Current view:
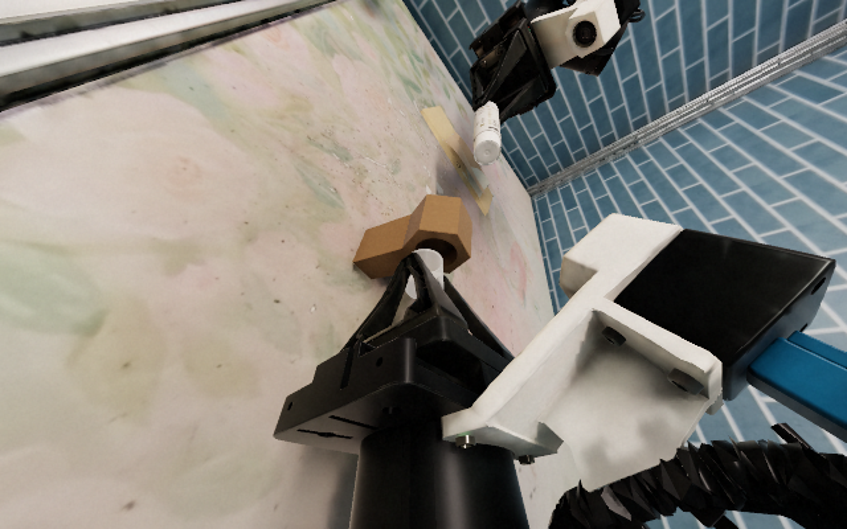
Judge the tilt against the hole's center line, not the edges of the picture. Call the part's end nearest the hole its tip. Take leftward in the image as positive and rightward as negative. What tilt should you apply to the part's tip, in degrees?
-7°

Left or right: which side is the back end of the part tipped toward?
Right

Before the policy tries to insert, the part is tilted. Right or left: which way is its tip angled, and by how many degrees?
Left, 7 degrees

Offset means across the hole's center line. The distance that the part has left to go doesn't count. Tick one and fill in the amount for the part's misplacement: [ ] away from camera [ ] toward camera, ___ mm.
Away from camera, 2.2 mm

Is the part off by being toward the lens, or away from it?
Away from the lens, 2.2 mm.

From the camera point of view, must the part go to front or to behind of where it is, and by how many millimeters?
To front, 2.2 mm

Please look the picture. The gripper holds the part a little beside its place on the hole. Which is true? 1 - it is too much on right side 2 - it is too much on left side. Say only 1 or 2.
2

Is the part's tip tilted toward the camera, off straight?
No.

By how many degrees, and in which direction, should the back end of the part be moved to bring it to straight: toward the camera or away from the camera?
6°, away from the camera

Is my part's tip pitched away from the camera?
Yes.
